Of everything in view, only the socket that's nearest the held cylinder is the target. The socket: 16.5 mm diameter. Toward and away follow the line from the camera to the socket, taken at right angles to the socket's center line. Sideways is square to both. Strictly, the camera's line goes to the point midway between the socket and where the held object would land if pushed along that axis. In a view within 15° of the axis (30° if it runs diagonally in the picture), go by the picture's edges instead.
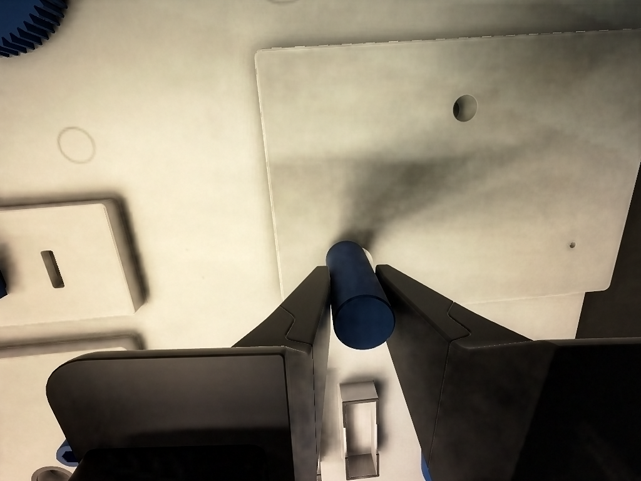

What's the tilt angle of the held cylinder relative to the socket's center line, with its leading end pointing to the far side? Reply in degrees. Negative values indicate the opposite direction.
3
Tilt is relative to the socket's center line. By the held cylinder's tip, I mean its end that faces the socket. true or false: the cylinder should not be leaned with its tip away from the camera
true
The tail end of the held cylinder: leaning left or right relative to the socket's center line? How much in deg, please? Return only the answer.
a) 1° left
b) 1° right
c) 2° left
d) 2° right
c
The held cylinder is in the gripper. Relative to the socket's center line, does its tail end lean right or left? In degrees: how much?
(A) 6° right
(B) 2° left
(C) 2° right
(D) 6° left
B
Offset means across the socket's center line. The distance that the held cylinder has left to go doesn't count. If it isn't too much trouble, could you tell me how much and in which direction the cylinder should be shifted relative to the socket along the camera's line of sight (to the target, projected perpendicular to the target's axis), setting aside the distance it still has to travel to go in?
4.7 mm away from the camera
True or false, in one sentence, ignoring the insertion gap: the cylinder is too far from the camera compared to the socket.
False, it is not too far from the camera.
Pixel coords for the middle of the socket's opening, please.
(352, 265)
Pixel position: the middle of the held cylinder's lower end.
(345, 259)
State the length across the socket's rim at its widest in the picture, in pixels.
40
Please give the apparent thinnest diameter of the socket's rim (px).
36
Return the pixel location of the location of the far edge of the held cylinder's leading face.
(352, 276)
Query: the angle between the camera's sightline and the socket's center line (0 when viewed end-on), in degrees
25
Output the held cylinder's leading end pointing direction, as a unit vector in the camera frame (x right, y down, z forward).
[-0.02, -0.29, 0.96]
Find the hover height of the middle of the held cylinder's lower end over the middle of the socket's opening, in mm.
2.7
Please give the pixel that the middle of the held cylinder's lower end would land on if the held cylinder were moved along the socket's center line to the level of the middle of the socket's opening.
(344, 257)
